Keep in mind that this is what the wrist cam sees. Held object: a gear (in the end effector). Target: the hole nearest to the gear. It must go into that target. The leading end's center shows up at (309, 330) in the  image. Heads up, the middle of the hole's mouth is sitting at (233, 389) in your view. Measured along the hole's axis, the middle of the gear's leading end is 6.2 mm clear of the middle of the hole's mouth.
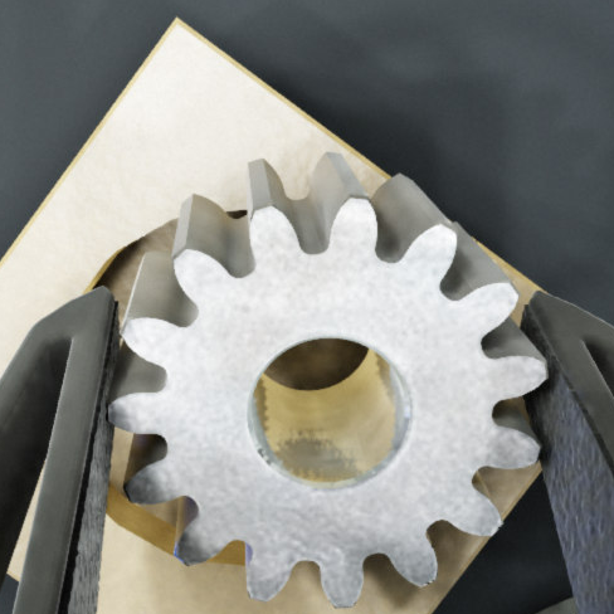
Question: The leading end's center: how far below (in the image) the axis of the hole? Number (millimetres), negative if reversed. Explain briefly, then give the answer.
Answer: Leading end at (309, 330), hole at (233, 389)
Gap along the axis ≈ 6.2 mm
Pushed straight in, it lands at (306, 323)
Its miss has a component of 66.7 px toward the top of the picture
Scale that way ≈ 8.05 px/mm
Offset = 66.7 / 8.05 = 8.3 mm
Answer: -8.3
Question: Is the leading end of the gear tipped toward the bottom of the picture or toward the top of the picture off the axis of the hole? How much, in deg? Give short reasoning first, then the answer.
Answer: Leading end at (309, 330)
20 mm back along its center line: (324, 393)
If it were straight, that would be at (319, 358)
The difference has a component of 35.9 px toward the bottom of the picture
At about 9.99 px/mm, that's 35.9 / 9.99 = 3.6 mm
Its tail end leans asin(3.6 / 20) = 10° that way, so its leading end points toward the top of the picture
Answer: up, 10 degrees
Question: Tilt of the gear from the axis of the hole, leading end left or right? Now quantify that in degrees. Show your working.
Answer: Leading end at (309, 330)
20 mm back along its center line: (324, 393)
If it were straight, that would be at (319, 358)
The difference has a component of 5.1 px right
At about 10.09 px/mm, that's 5.1 / 10.09 = 0.5 mm
Its tail end leans asin(0.5 / 20) = 1° that way, so its leading end points left
Answer: left, 1 degree
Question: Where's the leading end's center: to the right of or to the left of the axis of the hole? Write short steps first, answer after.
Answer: Leading end at (309, 330), hole at (233, 389)
Gap along the axis ≈ 6.2 mm
Pushed straight in, it lands at (306, 323)
Its miss has a component of 73.3 px right
Scale that way ≈ 8.12 px/mm
Offset = 73.3 / 8.12 = 9.0 mm
Answer: right
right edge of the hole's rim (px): (413, 389)
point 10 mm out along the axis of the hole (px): (231, 406)
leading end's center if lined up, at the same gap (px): (232, 400)
